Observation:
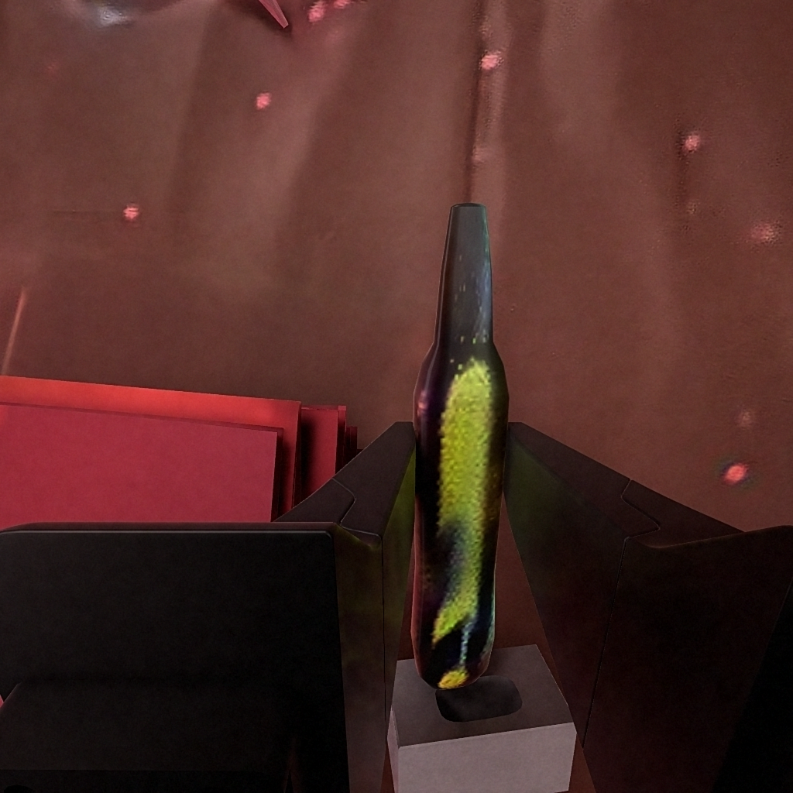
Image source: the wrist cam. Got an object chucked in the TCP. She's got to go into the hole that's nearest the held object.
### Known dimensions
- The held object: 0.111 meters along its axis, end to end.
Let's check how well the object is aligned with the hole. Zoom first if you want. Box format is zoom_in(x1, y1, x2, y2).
zoom_in(290, 410, 620, 740)
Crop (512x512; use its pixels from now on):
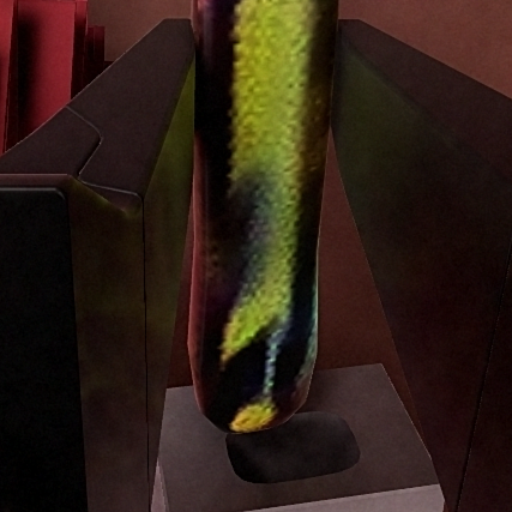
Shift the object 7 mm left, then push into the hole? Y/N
No. That move goes the wrong way. Swing the object's back end 3° away from the camera, pivoting on its leading end. Move the object 7 mm right. Then guide it straight in.
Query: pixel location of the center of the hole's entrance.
x=292, y=445
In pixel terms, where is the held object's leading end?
x=248, y=420
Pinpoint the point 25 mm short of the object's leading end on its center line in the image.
x=254, y=297
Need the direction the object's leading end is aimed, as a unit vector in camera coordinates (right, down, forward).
[0.01, 0.93, 0.36]
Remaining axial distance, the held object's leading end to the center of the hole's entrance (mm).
4 mm
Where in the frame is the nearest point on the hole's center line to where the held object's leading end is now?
x=293, y=428
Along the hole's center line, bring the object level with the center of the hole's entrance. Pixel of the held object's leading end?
x=248, y=438
